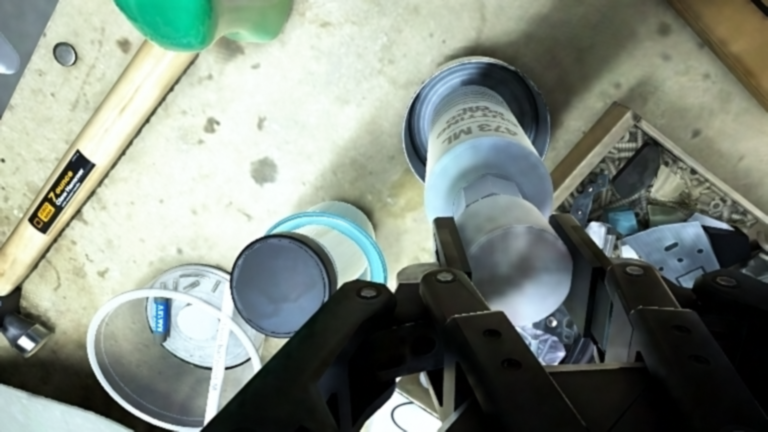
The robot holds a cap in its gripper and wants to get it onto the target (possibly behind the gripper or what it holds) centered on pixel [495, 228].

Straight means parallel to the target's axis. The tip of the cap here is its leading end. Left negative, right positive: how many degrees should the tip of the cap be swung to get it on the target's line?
6°
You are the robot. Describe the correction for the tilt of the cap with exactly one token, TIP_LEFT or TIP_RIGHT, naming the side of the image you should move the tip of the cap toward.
TIP_RIGHT
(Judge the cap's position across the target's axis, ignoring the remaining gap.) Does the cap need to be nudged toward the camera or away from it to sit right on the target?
Away from it
